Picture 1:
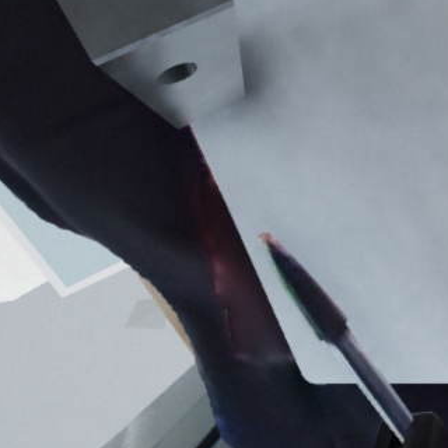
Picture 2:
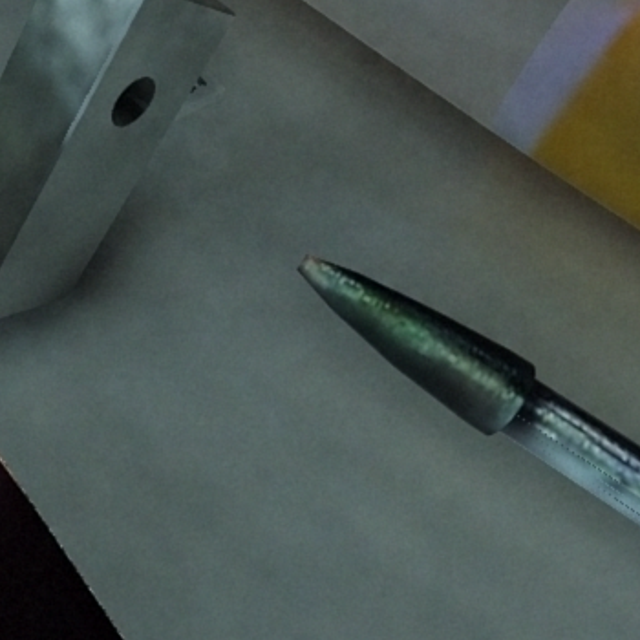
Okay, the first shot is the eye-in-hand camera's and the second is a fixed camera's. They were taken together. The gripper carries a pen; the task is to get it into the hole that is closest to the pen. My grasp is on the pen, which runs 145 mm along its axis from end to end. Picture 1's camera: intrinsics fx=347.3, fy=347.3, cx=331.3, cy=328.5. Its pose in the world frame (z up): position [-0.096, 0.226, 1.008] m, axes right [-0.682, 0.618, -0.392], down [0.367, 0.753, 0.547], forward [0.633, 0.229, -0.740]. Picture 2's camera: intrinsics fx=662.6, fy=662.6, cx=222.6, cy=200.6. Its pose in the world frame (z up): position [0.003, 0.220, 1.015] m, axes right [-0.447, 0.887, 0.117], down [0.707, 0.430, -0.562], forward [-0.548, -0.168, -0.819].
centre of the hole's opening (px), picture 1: (177, 73)
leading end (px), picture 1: (261, 233)
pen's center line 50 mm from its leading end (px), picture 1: (375, 383)
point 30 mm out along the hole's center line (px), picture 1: (252, 225)
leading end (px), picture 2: (301, 262)
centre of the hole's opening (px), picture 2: (133, 102)
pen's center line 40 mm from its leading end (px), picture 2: (593, 450)
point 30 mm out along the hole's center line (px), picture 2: (291, 240)
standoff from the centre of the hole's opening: 32.5 mm
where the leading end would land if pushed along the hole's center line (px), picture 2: (132, 112)
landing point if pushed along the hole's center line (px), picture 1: (184, 74)

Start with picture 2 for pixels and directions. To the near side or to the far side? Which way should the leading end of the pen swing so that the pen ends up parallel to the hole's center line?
far side

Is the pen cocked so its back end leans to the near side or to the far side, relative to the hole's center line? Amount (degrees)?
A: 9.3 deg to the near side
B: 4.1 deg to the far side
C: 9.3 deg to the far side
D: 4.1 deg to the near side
C

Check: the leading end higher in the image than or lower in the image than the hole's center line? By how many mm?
lower, 1.2 mm

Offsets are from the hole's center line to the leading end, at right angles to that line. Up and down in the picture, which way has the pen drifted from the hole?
Down

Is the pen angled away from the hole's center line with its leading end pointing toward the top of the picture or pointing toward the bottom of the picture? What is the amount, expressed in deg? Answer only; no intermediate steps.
down, 8.6 deg

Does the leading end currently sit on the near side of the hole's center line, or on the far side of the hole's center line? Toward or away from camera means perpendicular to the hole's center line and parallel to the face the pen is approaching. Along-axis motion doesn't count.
far side

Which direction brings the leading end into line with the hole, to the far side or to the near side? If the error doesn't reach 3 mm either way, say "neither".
neither

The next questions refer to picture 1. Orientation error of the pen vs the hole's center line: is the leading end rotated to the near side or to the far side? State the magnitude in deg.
far side, 5.2 deg

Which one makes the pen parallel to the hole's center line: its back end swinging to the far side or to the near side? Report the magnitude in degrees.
far side, 5.2 deg
